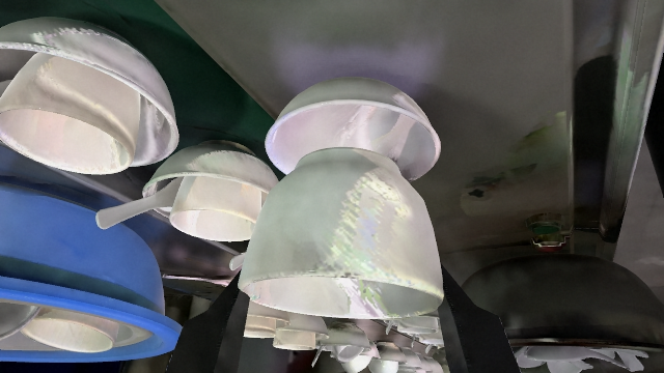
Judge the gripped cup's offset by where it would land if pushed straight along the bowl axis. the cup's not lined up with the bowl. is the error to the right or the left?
to the left
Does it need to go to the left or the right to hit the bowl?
right
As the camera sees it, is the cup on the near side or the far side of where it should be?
the near side
